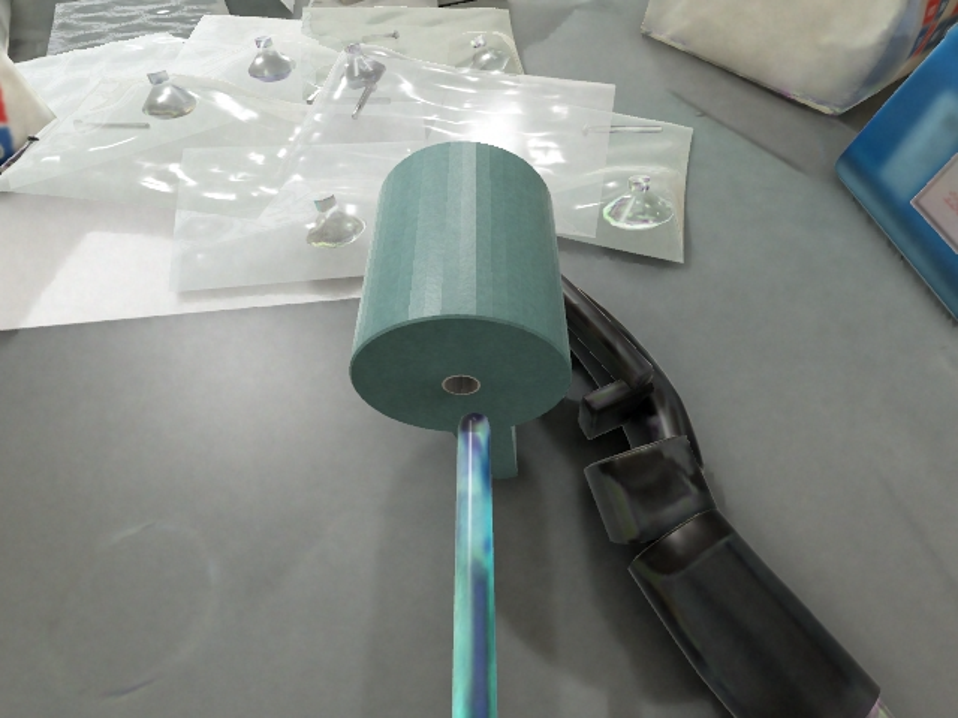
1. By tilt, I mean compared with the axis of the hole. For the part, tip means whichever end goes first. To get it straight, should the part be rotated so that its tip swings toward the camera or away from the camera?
Toward the camera
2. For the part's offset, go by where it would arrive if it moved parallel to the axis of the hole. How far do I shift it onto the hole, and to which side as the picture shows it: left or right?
3 mm to the left
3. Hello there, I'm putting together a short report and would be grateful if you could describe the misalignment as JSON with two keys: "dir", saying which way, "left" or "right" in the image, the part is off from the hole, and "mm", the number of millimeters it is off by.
{"dir": "right", "mm": 3}
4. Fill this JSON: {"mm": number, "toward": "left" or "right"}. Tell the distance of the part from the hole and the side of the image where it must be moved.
{"mm": 3, "toward": "left"}
